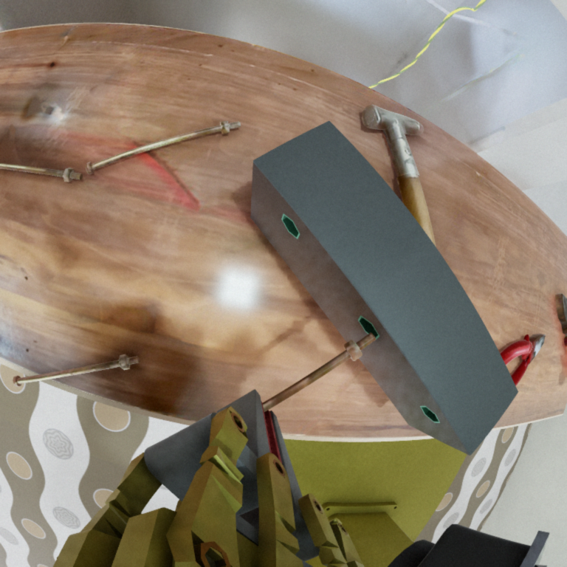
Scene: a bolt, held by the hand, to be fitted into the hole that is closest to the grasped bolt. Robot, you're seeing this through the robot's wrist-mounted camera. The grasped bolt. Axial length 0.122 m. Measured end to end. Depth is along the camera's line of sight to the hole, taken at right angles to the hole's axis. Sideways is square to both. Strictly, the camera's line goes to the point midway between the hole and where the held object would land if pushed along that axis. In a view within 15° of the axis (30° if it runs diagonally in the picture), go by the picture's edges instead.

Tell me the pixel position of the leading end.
[373, 336]
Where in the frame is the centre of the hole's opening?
[368, 327]
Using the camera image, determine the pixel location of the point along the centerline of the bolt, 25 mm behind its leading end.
[331, 365]
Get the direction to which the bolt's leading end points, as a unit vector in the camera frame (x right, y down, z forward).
[0.84, -0.54, 0.07]
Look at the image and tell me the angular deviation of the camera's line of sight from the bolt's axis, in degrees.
77
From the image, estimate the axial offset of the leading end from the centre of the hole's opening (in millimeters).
1.8
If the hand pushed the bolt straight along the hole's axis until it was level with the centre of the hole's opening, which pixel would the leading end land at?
[375, 333]
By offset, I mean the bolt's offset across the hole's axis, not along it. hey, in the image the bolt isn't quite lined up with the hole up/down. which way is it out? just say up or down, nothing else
down
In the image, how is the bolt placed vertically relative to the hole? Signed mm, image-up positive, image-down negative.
-4.7 mm
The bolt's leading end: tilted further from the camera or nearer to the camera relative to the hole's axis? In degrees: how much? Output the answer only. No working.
6° nearer
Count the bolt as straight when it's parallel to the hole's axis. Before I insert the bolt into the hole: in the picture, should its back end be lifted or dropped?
Dropped
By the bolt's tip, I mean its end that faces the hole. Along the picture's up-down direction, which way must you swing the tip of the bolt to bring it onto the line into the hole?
Upward
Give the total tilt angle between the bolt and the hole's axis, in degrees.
9
